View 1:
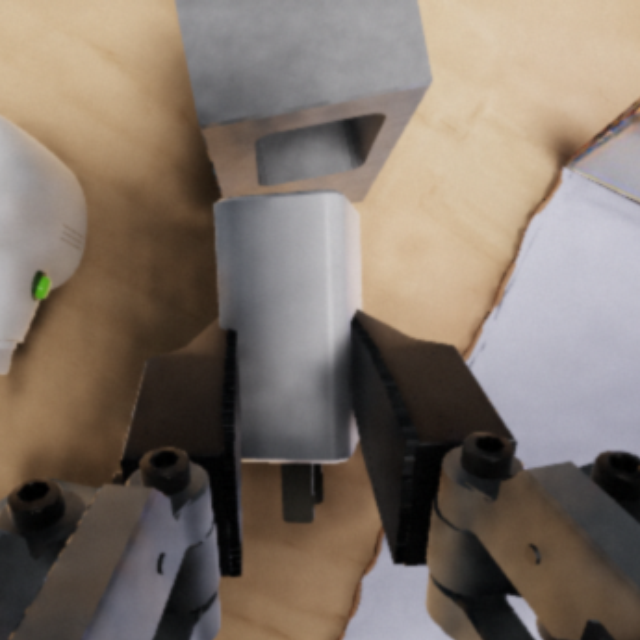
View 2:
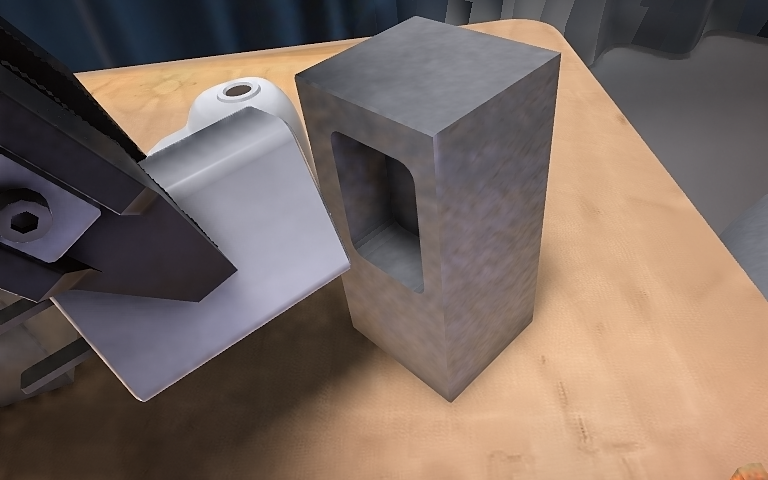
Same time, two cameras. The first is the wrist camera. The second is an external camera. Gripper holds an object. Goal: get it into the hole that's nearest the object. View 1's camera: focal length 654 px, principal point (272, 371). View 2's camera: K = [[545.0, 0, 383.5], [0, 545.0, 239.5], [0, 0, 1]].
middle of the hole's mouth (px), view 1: (315, 154)
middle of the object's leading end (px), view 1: (293, 205)
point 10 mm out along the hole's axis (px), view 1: (324, 200)
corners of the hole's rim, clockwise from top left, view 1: (254, 136), (389, 110), (361, 168), (258, 188)
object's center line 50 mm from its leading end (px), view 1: (302, 455)
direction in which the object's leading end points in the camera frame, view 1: [-0.04, -0.99, -0.11]
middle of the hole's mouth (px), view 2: (378, 216)
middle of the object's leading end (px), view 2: (303, 186)
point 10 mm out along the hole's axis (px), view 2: (345, 239)
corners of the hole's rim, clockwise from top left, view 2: (327, 126), (413, 167), (425, 299), (353, 251)
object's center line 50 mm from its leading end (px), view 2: (67, 322)
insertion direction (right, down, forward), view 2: [0.72, -0.53, 0.46]
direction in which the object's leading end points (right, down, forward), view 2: [0.80, -0.52, 0.31]
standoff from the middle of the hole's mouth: 12.4 mm
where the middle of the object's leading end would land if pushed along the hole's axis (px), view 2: (347, 159)
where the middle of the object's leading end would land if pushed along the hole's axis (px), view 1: (281, 142)
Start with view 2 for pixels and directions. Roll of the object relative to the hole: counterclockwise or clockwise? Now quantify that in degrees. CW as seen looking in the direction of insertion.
counterclockwise, 14°
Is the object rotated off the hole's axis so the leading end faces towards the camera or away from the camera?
towards
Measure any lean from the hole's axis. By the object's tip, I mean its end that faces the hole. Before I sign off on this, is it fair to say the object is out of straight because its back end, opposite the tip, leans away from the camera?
Yes
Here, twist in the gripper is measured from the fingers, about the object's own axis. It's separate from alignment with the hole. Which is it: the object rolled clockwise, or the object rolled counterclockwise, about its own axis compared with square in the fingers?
counterclockwise
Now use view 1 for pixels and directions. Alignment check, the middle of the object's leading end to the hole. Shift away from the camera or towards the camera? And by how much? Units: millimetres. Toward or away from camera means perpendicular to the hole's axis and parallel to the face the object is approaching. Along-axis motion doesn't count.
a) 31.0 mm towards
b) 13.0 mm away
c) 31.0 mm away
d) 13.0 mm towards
b
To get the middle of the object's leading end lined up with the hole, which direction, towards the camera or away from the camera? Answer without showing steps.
away
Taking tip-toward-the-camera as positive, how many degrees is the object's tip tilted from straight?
4 degrees
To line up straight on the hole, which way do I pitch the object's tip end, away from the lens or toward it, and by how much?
Away from the lens, 4°
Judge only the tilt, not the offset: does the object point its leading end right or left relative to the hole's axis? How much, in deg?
right, 9°
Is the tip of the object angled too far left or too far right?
Too far right
